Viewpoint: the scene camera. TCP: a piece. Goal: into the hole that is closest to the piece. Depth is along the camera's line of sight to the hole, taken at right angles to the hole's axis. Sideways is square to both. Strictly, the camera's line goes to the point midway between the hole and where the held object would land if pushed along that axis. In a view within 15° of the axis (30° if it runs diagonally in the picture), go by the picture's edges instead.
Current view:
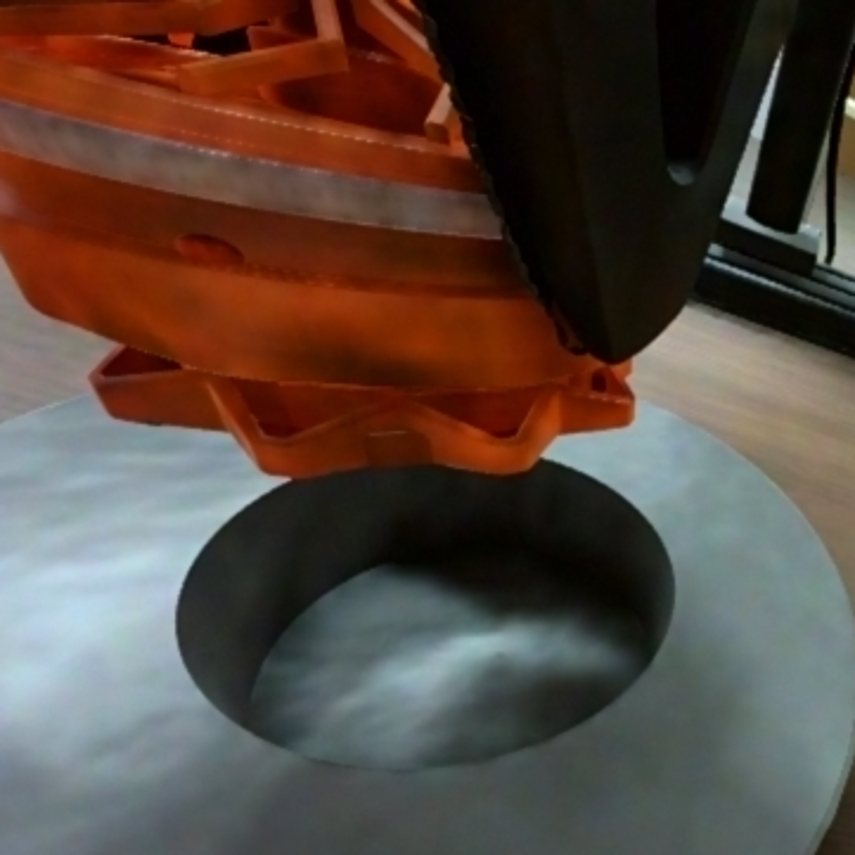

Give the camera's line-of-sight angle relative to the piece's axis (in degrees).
68°
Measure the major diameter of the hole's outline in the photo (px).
501 px
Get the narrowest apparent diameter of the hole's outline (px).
319 px
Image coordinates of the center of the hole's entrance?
[468, 569]
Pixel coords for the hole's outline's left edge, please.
[178, 596]
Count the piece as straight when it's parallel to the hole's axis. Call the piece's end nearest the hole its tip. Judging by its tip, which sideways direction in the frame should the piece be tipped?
Left
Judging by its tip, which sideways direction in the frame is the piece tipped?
Right
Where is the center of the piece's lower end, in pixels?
[421, 374]
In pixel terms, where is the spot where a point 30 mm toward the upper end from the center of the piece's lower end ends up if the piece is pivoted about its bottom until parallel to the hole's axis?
[372, 32]
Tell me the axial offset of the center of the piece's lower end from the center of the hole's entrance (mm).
19.7 mm
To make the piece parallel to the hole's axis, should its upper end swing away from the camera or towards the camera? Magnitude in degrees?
towards, 9°
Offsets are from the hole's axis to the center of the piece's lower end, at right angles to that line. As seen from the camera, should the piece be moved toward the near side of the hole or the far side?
near
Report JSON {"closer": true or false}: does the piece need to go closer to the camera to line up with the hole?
{"closer": true}
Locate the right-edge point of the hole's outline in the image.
[667, 550]
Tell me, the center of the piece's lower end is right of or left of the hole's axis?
left
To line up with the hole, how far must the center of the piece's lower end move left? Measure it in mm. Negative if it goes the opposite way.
-2.5
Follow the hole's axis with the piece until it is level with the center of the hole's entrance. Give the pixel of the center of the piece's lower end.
[439, 503]
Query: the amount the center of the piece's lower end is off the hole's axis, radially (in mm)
13.3 mm
